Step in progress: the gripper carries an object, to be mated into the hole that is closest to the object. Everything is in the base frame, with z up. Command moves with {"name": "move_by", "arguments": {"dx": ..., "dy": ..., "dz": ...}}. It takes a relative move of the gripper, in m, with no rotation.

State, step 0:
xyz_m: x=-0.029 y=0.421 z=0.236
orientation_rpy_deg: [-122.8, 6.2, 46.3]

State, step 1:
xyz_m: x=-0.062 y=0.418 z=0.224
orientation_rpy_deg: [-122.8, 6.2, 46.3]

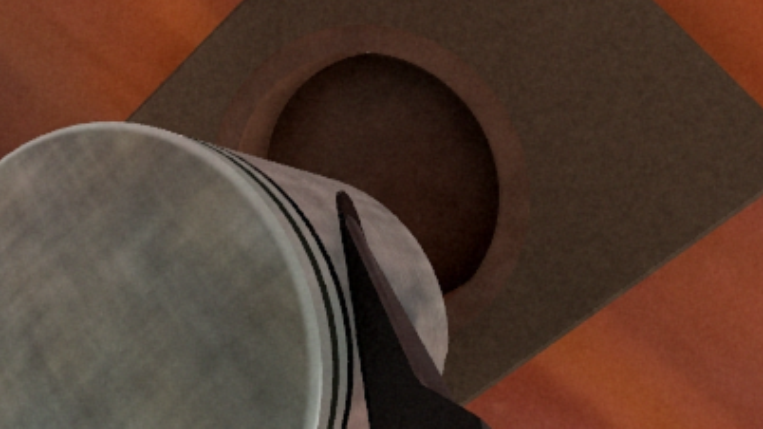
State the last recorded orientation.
[-122.8, 6.2, 46.3]
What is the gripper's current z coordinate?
0.224
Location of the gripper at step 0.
x=-0.029 y=0.421 z=0.236
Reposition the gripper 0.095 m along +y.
{"name": "move_by", "arguments": {"dx": 0.000, "dy": 0.095, "dz": 0.000}}
